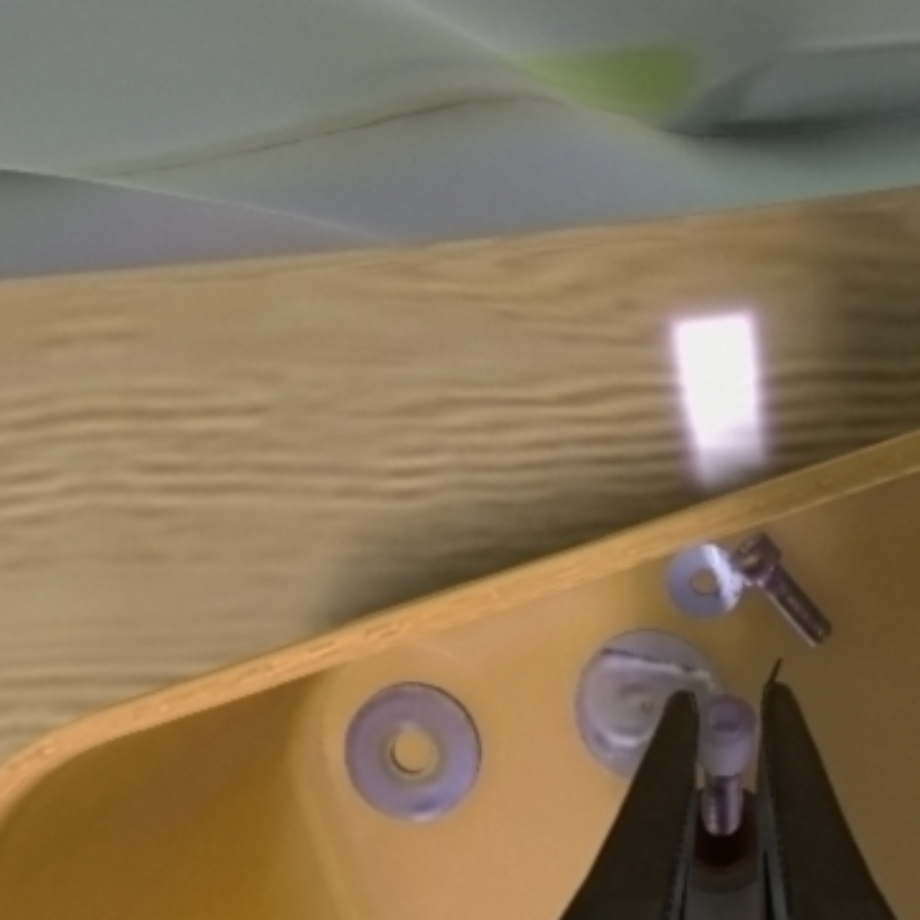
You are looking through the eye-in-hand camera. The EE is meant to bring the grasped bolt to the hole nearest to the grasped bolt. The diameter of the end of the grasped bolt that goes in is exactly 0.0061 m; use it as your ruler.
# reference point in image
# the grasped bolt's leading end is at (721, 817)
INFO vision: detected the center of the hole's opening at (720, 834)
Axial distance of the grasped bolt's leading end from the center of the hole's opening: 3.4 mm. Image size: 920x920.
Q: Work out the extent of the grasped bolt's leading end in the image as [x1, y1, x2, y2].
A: [703, 799, 740, 837]
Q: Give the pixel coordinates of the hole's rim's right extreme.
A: (753, 834)
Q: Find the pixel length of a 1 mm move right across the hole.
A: 6.0
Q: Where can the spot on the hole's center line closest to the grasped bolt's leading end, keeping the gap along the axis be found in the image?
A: (721, 817)
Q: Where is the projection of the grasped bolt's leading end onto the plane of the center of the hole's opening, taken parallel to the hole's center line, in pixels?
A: (721, 834)
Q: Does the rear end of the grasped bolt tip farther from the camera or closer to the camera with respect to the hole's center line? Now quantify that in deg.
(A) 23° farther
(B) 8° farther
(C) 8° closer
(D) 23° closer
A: C
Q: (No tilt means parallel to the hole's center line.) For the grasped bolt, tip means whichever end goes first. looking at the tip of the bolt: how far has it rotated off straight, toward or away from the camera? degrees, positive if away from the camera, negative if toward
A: +8°
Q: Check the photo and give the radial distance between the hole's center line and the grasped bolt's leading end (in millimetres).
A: 0 mm
